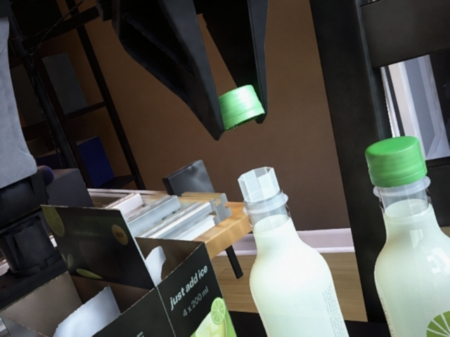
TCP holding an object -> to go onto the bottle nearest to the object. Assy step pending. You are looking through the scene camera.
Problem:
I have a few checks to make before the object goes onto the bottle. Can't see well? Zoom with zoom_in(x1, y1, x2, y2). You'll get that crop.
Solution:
zoom_in(180, 80, 310, 210)
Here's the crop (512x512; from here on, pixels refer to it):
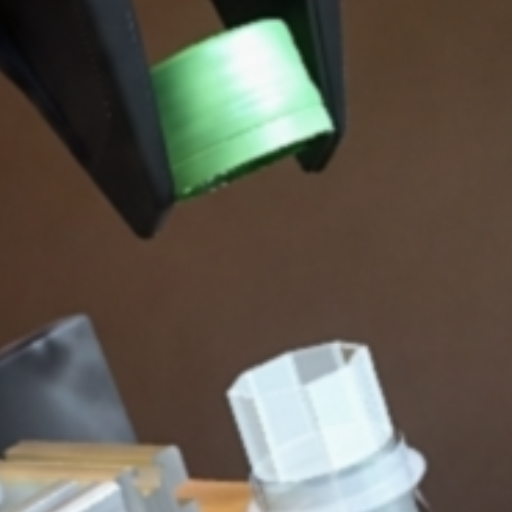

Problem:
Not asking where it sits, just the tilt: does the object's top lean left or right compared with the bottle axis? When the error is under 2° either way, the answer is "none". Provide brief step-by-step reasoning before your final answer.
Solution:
Leading end at (246, 169)
10 mm back along its center line: (217, 101)
If it were straight, that would be at (224, 98)
The difference has a component of 7.4 px left
At about 7.48 px/mm, that's 7.4 / 7.48 = 1.0 mm
Its top leans asin(1.0 / 10) = 6° that way, so its leading end points right
Answer: left

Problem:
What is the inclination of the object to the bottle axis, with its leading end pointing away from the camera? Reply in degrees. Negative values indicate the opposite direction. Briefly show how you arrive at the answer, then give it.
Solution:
If it were straight, the object would be seen about 81° from end-on
It's seen about 93° from end-on
Its top leans 93 - 81 = 12° away from the camera, so its leading end points towards the camera
Answer: -12

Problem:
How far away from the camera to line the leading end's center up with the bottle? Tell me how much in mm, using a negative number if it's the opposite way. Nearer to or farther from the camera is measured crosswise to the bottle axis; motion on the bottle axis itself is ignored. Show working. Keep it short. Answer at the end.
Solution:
Leading end at (246, 169), bottle at (296, 369)
Gap along the axis ≈ 29.9 mm
Pushed straight on, it lands at (312, 373)
Its miss has a component of 8.0 px towards the camera
Scale that way ≈ 1.92 px/mm
Offset = 8.0 / 1.92 = 4.2 mm
Answer: 4.2
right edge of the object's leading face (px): (334, 130)
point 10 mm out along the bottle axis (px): (275, 303)
